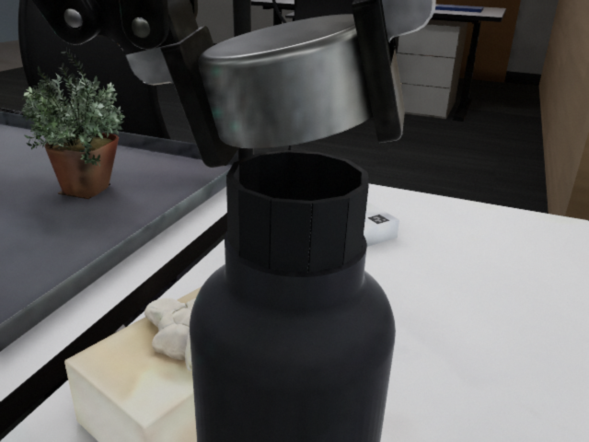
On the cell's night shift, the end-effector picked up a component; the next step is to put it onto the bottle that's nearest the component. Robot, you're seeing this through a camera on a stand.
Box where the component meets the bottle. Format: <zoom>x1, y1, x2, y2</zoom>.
<zoom>130, 0, 430, 300</zoom>
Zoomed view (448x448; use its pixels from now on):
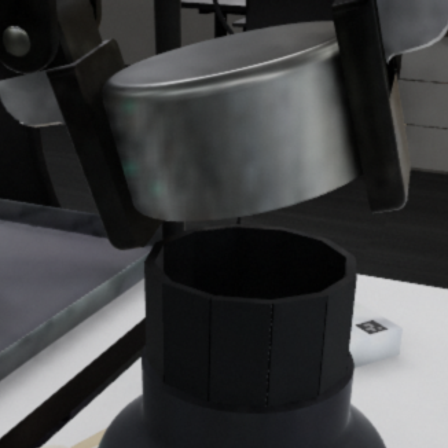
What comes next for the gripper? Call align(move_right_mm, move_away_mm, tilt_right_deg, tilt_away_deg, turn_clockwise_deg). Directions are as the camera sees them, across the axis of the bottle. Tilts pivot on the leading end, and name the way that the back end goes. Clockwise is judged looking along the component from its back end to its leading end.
align(0.1, -3.8, 14, 1, 0)
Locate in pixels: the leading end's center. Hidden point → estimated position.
[254, 173]
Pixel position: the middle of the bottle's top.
[251, 258]
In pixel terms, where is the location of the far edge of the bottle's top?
[253, 223]
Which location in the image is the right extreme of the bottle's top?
[358, 262]
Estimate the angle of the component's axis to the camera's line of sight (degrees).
74°
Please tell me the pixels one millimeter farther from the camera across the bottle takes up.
1.8
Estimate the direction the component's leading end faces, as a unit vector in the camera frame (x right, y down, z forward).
[0.21, 0.87, 0.45]
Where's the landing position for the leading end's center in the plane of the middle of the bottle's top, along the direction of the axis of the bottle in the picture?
[251, 251]
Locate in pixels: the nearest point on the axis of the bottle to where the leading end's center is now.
[254, 179]
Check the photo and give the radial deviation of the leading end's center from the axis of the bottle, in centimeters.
0.38 cm
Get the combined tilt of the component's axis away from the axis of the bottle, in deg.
14°
